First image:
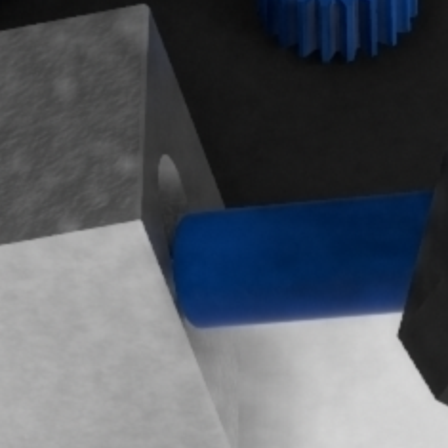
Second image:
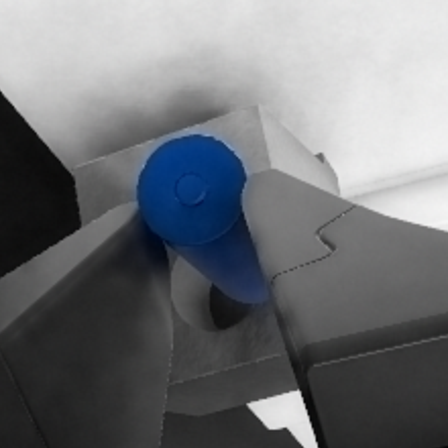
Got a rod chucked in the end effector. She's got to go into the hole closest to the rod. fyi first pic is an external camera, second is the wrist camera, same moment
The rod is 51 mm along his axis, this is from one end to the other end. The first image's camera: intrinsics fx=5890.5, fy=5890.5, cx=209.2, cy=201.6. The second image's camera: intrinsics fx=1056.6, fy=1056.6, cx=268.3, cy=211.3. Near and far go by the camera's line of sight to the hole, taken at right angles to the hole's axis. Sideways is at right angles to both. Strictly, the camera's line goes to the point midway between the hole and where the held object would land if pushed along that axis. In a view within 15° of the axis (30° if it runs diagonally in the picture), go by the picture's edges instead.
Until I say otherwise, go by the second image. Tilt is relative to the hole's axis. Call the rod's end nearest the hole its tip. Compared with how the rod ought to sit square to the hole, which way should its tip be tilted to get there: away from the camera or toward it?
Toward it
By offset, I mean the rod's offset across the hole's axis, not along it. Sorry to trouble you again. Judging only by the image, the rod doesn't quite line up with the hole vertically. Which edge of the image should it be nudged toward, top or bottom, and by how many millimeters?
Bottom, 5.9 mm
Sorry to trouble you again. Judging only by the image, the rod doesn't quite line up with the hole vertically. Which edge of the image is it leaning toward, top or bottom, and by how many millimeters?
Top, 5.9 mm
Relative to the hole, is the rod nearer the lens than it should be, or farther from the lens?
Nearer
